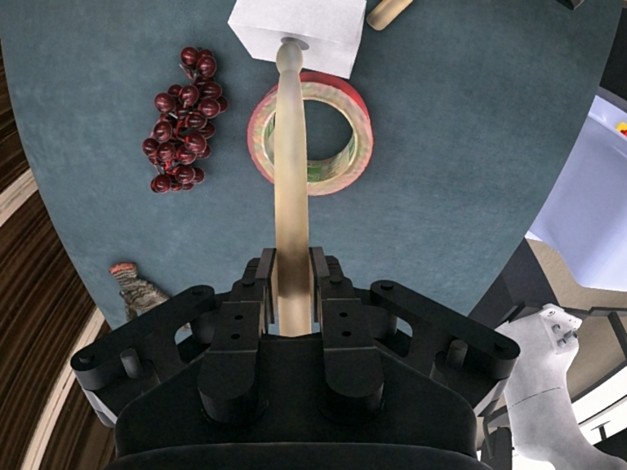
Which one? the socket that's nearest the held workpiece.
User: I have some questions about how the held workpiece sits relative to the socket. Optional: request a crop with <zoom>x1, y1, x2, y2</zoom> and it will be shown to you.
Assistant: <zoom>180, 0, 340, 160</zoom>
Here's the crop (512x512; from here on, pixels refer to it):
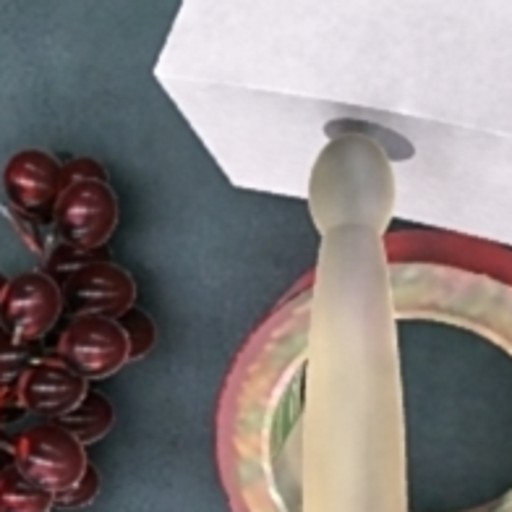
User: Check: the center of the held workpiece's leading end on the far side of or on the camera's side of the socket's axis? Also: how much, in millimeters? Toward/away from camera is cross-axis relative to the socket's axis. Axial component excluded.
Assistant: 12.2 mm to the camera's side
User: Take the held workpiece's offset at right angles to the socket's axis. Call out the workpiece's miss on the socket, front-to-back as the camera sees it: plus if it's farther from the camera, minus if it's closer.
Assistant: -12.2 mm
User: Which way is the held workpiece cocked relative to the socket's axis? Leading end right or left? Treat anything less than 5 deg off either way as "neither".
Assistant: left
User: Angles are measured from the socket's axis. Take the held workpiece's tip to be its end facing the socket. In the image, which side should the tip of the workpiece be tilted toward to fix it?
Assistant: Right
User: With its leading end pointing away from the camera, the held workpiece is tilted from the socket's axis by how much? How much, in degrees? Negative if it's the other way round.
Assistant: 12
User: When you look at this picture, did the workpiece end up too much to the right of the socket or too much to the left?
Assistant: left
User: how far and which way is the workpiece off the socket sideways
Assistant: 3.1 mm left
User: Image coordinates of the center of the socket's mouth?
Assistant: (368, 140)
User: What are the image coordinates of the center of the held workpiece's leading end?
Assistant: (352, 137)
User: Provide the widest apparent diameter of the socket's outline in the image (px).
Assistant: 95
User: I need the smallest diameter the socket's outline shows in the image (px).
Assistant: 35
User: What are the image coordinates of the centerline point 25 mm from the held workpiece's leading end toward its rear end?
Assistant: (352, 257)
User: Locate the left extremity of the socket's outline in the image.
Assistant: (322, 127)
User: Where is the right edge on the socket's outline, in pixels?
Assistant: (414, 154)
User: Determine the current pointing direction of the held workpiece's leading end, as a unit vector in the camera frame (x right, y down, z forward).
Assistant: [-0.02, -1.00, -0.03]
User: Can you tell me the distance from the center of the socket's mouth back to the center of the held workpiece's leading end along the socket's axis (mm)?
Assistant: 5.4
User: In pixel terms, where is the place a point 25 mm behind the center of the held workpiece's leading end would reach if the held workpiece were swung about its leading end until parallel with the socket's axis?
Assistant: (309, 262)
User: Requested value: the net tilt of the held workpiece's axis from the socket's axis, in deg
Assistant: 20
